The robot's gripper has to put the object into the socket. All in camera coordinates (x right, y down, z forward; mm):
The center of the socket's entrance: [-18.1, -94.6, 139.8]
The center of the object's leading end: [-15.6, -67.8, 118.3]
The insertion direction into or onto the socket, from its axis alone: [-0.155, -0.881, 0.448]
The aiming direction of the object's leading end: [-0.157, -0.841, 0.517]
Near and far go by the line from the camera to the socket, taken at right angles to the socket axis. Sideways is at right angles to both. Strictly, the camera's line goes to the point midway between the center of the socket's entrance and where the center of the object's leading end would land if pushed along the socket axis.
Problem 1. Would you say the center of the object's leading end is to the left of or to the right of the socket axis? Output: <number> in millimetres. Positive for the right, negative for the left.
-2
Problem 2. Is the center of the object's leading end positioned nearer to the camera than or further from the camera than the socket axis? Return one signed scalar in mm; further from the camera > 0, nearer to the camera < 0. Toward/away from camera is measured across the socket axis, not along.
-7
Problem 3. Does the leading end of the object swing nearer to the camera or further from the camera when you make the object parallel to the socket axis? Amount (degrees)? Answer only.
5° nearer
